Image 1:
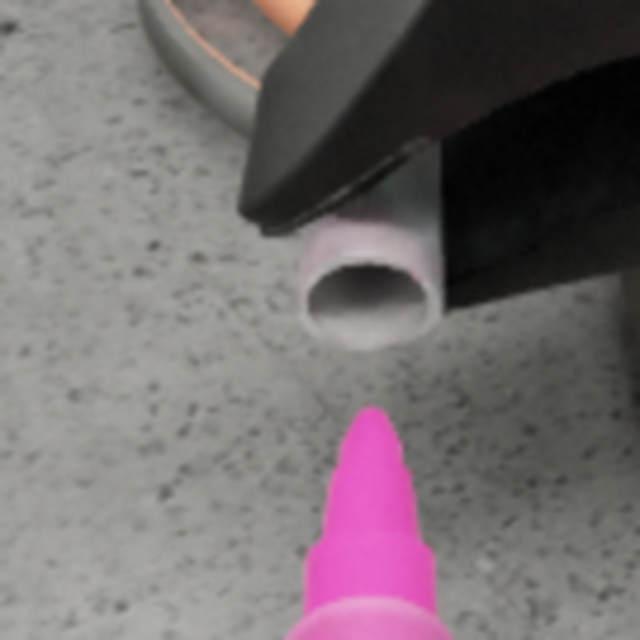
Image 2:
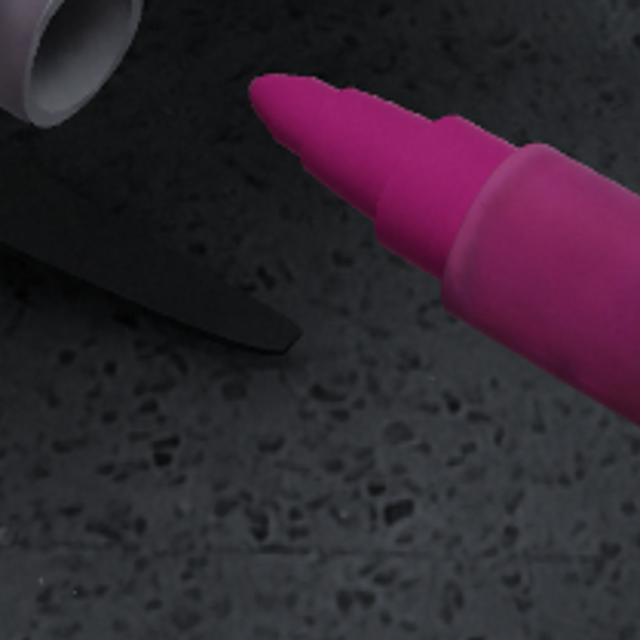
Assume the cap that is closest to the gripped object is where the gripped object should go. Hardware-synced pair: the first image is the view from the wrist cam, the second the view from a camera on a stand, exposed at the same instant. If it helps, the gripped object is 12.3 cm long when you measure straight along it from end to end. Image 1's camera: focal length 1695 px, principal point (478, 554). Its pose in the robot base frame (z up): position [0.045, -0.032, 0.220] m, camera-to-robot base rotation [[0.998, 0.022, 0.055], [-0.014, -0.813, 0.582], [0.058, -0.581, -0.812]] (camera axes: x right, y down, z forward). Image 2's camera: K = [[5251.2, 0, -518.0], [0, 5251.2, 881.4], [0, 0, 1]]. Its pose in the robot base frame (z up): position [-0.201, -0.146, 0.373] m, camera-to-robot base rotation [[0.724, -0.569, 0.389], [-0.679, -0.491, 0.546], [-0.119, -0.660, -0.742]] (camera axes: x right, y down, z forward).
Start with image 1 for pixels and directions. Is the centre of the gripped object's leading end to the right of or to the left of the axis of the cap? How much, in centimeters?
0.04 cm right
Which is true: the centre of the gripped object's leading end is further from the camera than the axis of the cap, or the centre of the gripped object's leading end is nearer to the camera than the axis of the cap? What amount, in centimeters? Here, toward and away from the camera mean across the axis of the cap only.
0.52 cm nearer
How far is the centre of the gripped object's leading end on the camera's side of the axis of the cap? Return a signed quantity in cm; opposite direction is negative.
0.52
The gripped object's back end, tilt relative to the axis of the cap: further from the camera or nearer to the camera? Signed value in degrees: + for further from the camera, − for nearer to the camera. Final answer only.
1
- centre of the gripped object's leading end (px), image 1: (371, 410)
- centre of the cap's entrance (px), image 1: (368, 304)
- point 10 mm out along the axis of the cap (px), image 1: (368, 380)
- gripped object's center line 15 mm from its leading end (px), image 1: (370, 543)
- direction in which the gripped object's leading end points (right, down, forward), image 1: [-0.03, -0.84, 0.54]
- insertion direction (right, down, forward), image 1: [-0.03, -0.84, 0.55]
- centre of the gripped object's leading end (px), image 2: (253, 85)
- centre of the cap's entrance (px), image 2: (81, 42)
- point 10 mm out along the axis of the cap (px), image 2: (174, 94)
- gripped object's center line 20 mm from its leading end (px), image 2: (450, 198)
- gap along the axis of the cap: 1.79 cm
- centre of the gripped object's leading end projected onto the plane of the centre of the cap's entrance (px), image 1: (372, 270)
